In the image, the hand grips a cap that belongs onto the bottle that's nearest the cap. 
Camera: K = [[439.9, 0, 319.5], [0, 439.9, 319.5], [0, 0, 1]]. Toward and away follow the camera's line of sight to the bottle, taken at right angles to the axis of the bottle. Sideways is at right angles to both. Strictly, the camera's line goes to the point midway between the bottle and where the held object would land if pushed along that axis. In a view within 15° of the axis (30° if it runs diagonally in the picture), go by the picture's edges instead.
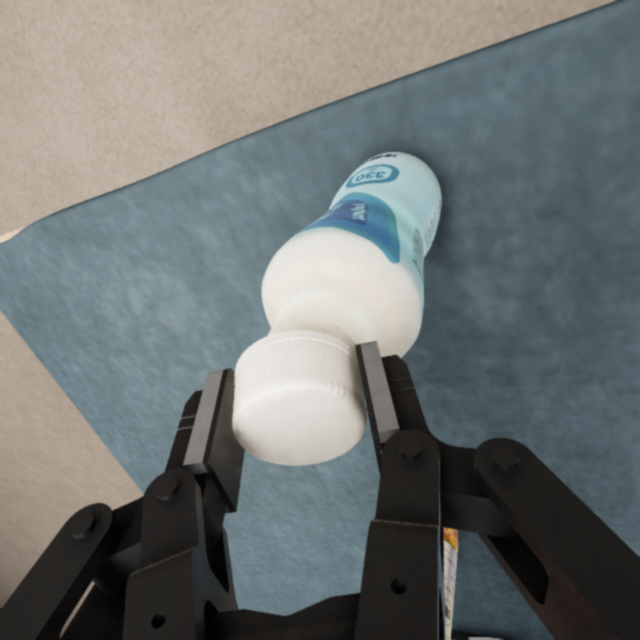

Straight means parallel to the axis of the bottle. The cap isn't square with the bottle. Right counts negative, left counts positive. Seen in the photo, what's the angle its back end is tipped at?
-22°
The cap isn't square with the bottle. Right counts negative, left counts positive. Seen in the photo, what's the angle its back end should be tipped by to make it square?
22°
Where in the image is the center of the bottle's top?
[313, 358]
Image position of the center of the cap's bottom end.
[298, 375]
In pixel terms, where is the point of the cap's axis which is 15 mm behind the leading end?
[299, 414]
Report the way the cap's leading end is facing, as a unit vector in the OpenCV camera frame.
[-0.07, -0.66, 0.75]
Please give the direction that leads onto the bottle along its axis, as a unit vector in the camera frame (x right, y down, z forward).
[0.30, -0.54, 0.78]
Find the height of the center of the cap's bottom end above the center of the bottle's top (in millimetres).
9.9
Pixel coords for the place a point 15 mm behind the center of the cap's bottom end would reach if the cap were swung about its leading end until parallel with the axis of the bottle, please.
[281, 408]
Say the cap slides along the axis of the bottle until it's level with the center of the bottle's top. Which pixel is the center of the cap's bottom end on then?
[308, 356]
